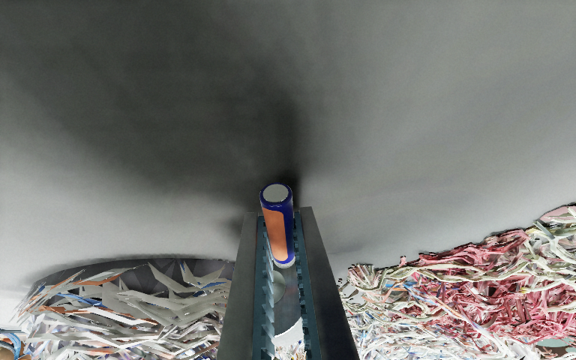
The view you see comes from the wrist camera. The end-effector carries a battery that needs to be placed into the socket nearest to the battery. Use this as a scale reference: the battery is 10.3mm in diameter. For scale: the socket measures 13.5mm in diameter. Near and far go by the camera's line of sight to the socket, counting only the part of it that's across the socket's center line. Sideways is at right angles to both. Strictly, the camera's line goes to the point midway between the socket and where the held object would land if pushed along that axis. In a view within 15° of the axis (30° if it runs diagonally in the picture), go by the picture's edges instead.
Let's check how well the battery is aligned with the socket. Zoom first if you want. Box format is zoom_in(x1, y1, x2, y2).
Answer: zoom_in(220, 200, 340, 320)
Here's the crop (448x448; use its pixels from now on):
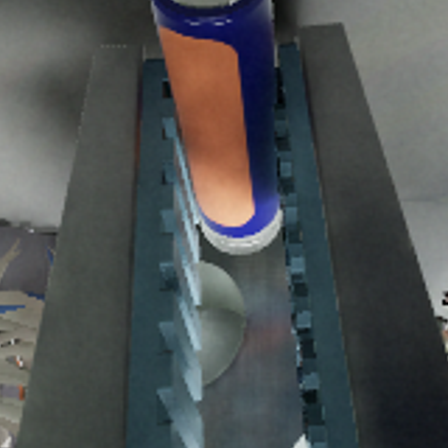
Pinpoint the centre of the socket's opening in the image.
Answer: (187, 321)
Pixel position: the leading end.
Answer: (241, 218)
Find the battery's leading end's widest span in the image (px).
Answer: 82 px
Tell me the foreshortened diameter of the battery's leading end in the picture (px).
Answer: 78 px
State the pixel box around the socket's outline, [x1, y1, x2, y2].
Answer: [130, 260, 245, 390]
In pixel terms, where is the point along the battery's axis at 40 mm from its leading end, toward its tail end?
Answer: (213, 7)
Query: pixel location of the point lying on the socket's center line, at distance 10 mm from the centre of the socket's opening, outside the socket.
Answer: (169, 293)
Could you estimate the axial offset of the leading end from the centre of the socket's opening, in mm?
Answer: 1 mm
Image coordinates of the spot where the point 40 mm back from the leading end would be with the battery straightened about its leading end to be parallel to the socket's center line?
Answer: (176, 28)
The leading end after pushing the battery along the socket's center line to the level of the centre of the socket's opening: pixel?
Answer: (243, 221)
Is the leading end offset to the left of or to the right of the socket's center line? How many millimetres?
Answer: Right, 11 mm
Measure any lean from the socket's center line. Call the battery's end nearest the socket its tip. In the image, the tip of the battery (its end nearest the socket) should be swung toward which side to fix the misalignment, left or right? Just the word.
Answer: right
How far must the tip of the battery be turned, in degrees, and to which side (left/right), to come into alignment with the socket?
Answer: 5.3 degrees, right
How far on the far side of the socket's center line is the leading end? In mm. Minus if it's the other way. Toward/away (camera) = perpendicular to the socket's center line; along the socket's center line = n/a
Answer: +7
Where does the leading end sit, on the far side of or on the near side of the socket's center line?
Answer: Far side
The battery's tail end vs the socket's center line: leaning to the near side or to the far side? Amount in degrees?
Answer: Far side, 0.6 deg
